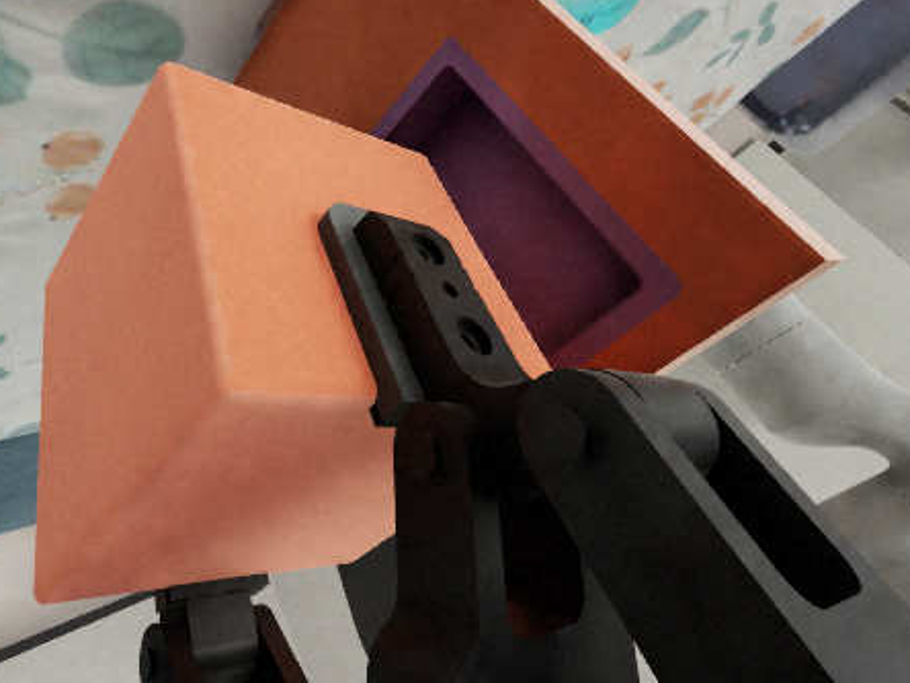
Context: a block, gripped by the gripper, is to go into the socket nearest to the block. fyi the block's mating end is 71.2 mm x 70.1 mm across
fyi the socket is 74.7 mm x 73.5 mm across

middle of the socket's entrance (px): (433, 257)
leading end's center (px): (391, 350)
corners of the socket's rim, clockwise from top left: (448, 61), (646, 284), (418, 454), (300, 240)
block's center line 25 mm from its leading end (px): (309, 341)
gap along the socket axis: 17.6 mm
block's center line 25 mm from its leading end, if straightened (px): (319, 364)
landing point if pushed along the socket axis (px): (433, 342)

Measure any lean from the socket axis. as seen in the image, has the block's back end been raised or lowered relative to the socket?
it's been raised.

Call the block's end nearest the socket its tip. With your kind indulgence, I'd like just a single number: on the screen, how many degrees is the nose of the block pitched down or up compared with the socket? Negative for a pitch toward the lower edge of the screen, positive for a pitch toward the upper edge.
-11°

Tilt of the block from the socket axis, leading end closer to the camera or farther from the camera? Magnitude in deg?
7 degrees closer

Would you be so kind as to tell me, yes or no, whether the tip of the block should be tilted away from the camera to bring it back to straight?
Yes
